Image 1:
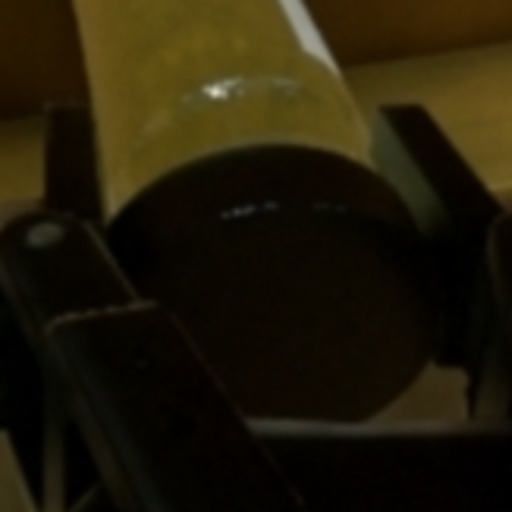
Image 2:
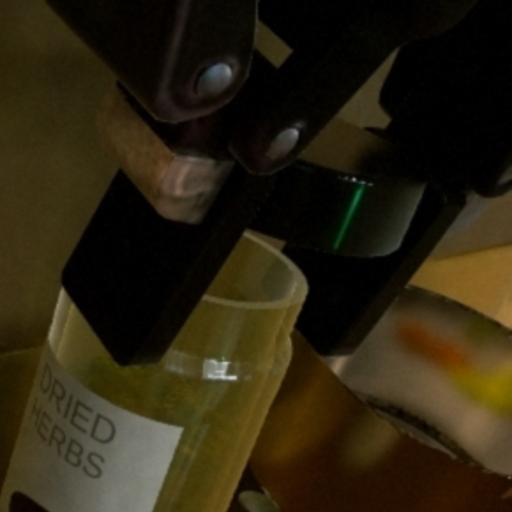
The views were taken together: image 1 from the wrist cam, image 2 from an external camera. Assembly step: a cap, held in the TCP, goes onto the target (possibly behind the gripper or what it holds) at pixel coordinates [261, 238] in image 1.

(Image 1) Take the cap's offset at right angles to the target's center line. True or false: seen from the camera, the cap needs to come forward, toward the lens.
False
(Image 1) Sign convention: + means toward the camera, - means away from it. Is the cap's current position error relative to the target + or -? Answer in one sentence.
The error is +.
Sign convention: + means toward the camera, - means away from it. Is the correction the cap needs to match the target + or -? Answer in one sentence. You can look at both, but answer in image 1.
The correction is -.
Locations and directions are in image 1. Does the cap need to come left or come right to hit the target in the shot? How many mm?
Right, 2.6 mm
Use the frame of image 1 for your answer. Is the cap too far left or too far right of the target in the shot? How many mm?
Left, 2.6 mm
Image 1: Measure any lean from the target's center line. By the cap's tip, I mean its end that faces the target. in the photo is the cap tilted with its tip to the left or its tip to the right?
right
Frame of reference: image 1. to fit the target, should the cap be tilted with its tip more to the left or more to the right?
left
